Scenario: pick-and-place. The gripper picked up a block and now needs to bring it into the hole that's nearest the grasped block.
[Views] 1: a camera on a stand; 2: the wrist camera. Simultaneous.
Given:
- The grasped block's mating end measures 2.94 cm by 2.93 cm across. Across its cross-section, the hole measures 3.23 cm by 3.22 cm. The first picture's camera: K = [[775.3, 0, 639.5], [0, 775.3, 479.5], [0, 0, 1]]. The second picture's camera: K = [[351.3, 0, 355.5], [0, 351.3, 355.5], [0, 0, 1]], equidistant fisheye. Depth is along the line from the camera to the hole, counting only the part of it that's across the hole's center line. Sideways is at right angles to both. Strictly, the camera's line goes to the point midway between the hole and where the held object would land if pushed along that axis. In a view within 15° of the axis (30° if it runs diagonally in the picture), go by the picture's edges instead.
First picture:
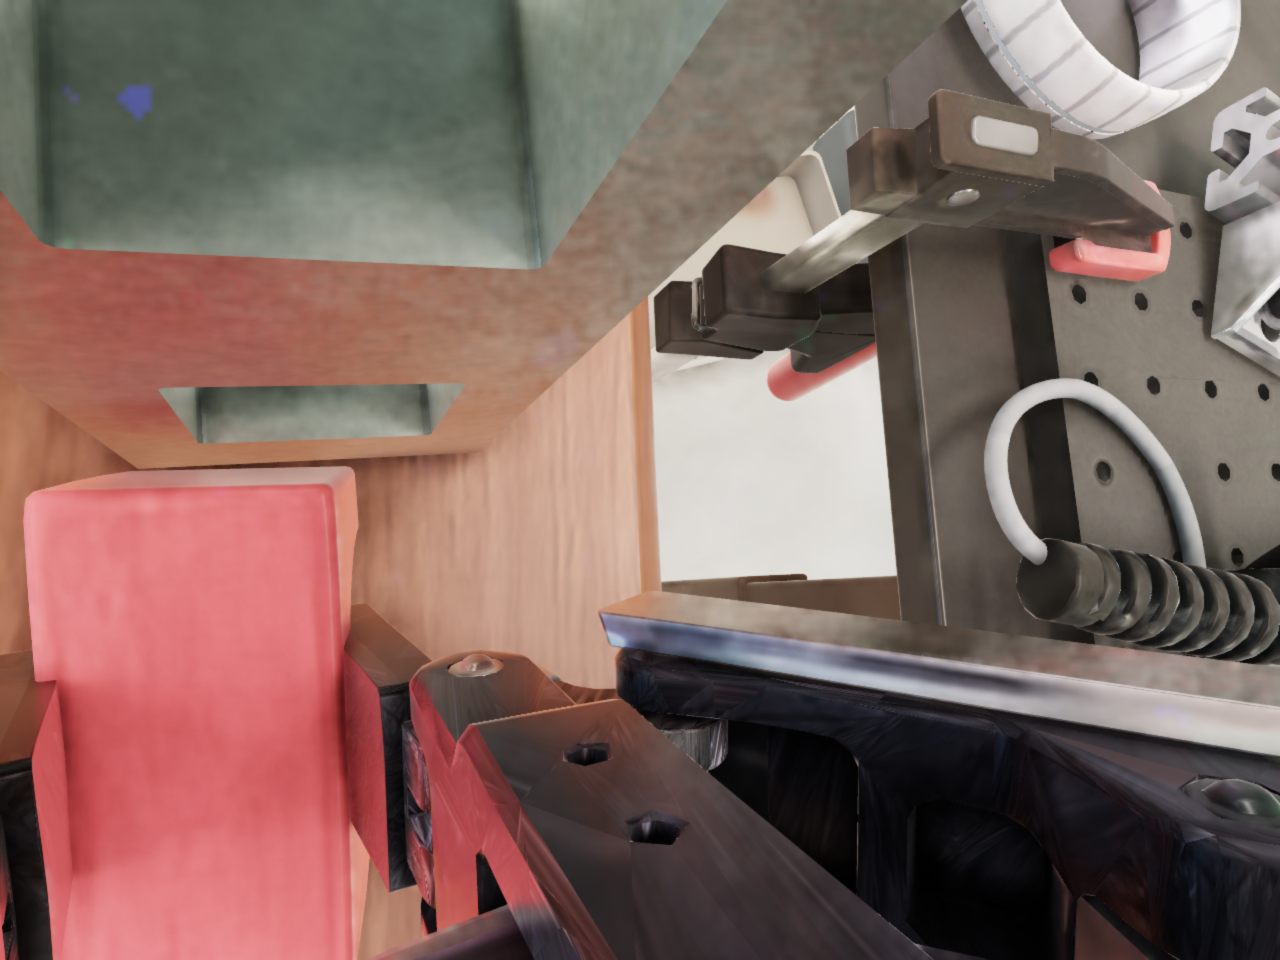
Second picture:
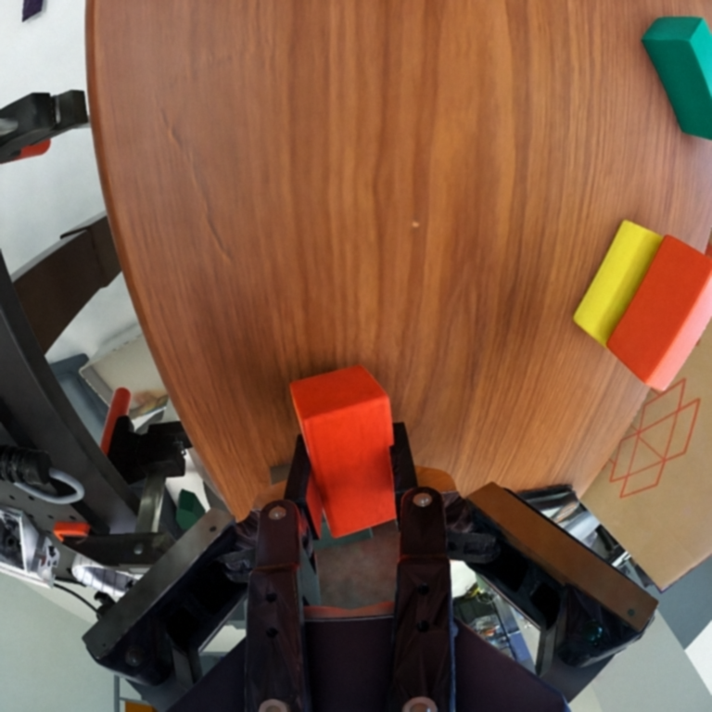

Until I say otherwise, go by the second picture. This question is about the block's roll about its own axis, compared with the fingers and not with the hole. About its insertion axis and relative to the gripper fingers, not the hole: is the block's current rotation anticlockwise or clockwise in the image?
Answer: anticlockwise
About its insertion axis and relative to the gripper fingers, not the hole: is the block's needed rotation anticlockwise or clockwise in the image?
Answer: clockwise
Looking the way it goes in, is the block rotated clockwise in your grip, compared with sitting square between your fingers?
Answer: No
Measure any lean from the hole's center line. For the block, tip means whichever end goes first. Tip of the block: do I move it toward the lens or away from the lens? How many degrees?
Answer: Away from the lens, 12°
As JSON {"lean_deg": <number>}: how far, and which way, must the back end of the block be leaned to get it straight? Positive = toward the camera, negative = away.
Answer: {"lean_deg": 12}
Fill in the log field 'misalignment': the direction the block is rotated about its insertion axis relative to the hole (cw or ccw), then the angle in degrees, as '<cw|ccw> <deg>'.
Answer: ccw 8
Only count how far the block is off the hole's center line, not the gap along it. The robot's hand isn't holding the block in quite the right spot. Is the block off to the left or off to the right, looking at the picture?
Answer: It's off to the right.
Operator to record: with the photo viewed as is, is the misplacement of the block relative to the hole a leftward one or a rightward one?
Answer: Rightward
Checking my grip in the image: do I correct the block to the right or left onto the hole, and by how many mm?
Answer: Left, 12 mm
